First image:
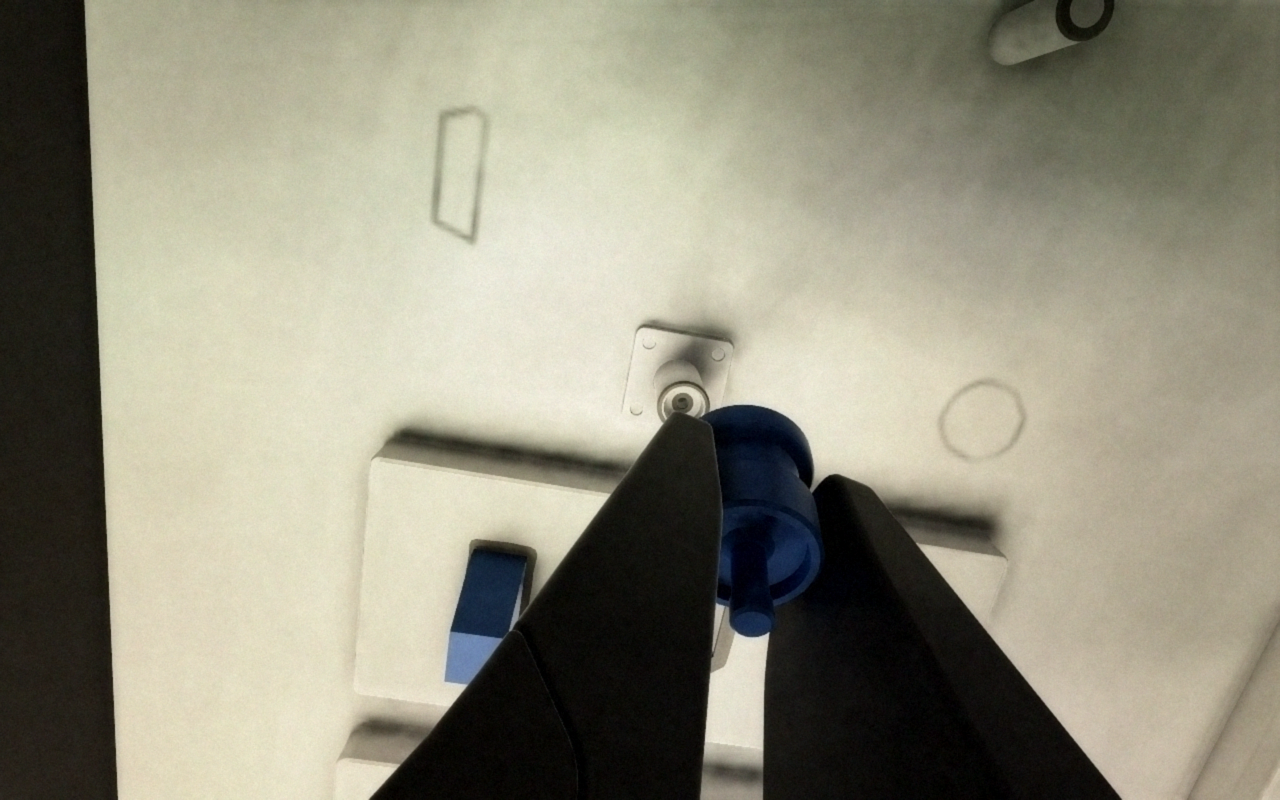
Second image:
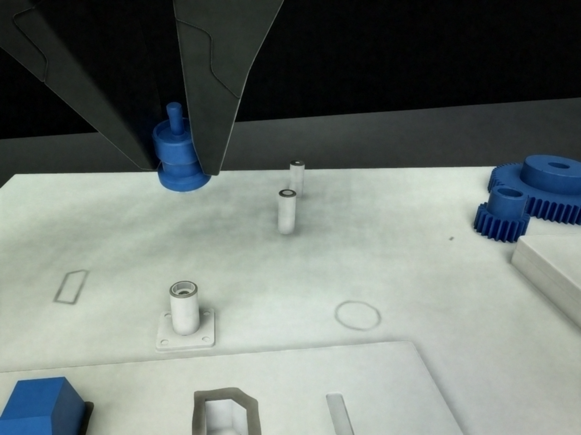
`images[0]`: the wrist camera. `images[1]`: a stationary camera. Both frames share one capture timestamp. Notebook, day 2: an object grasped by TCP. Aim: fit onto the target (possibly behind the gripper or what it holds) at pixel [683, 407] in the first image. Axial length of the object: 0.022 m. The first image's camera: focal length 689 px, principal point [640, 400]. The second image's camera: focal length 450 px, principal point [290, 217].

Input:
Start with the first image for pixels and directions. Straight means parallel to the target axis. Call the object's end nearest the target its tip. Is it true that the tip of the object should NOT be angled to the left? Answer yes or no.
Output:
no
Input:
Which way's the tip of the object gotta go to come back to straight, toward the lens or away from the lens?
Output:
Away
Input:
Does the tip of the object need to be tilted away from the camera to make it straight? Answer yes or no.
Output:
yes
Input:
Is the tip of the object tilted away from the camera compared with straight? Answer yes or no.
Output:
no
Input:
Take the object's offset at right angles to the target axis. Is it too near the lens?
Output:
Yes
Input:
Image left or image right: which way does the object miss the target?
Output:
Image right
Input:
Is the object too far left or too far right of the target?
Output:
right
